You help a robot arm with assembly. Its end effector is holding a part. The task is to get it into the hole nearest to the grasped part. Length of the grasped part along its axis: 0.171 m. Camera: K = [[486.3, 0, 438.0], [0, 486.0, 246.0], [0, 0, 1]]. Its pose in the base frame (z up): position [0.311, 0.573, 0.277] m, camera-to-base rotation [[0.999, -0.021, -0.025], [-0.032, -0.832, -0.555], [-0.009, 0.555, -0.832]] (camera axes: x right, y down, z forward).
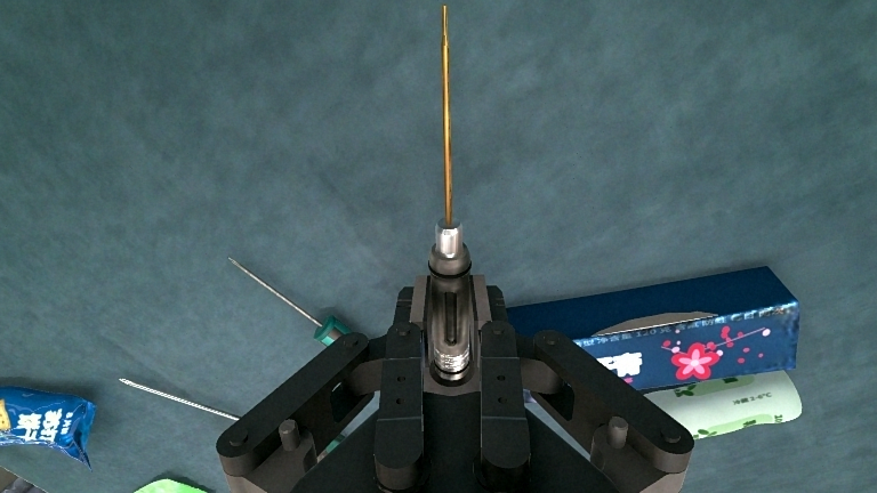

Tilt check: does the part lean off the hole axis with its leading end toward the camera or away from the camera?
Away
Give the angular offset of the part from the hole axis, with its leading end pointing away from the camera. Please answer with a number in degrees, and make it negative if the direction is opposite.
3.5
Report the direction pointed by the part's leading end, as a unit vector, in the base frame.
[0.00, -1.00, -0.06]
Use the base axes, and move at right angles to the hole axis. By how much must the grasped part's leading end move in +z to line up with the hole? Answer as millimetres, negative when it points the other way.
-0.6
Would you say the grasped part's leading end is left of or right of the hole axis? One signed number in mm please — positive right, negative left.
0.0
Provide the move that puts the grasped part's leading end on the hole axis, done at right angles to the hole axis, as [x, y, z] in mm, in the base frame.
[0.0, 0.0, -0.6]
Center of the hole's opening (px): [451, 368]
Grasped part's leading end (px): [452, 368]
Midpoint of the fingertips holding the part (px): [450, 301]
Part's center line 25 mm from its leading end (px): [451, 334]
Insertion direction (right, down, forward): [0.03, 0.83, 0.55]
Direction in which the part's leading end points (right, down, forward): [0.03, 0.80, 0.60]
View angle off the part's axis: 38.7°
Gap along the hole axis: 1.1 mm
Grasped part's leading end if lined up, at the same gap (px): [451, 367]
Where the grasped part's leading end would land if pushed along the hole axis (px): [452, 369]
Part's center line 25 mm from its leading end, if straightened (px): [451, 332]
